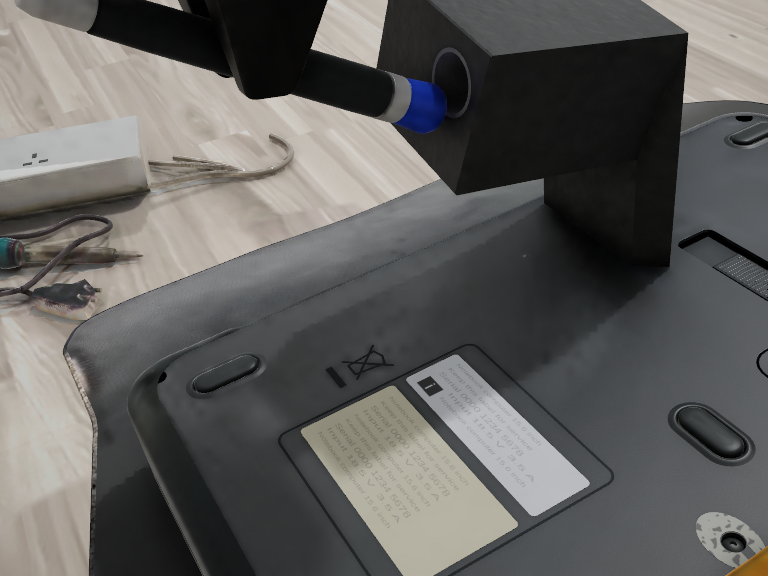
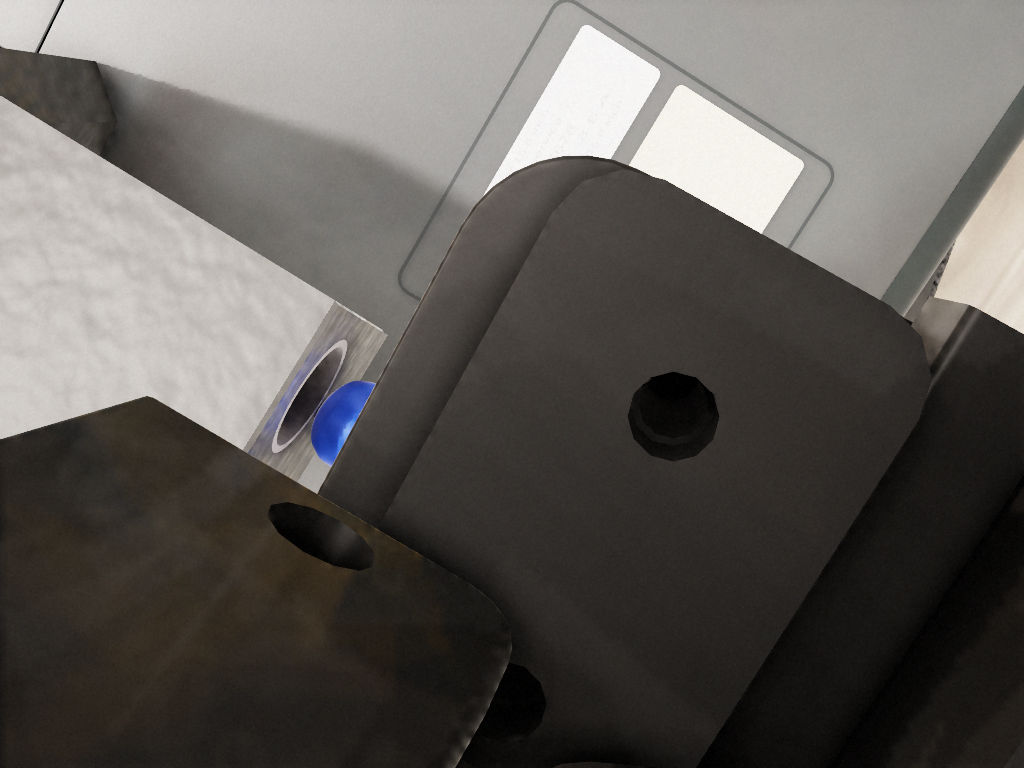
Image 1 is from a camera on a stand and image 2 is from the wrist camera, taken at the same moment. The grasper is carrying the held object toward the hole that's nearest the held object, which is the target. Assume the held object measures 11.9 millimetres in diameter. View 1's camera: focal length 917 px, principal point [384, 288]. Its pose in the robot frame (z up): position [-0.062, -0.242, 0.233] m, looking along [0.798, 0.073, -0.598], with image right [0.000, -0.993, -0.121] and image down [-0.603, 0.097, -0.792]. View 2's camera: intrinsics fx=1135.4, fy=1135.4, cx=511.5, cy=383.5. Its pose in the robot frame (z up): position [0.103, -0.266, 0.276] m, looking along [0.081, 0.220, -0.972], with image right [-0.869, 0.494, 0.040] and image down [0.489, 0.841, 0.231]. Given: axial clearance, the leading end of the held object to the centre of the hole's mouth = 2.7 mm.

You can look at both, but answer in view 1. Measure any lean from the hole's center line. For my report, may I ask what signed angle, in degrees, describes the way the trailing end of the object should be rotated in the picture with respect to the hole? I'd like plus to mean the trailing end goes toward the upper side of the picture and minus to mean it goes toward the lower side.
-18.6°
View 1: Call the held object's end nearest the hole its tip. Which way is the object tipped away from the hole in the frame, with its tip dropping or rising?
dropping
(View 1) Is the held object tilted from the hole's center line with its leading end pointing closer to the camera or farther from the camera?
Farther
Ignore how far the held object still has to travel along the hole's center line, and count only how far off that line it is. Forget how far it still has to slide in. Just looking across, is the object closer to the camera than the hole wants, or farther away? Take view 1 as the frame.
farther away
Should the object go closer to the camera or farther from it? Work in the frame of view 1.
Closer
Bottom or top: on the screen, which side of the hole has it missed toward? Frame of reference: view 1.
bottom
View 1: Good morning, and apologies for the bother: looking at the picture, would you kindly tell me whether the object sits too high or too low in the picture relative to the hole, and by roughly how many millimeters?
Too low, by 5.7 mm
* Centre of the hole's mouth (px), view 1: [450, 83]
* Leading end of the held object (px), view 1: [433, 110]
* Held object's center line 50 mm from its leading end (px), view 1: [249, 56]
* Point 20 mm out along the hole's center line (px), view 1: [375, 92]
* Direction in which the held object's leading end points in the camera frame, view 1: [0.77, 0.10, 0.63]
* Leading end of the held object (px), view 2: [338, 413]
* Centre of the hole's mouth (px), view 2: [310, 396]
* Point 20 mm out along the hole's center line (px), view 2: [450, 483]
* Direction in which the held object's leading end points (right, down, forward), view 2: [-0.76, -0.51, 0.41]
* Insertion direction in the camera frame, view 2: [-0.85, -0.52, 0.06]
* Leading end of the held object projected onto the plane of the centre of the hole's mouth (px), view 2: [320, 402]
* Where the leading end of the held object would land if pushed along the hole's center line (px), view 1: [443, 109]
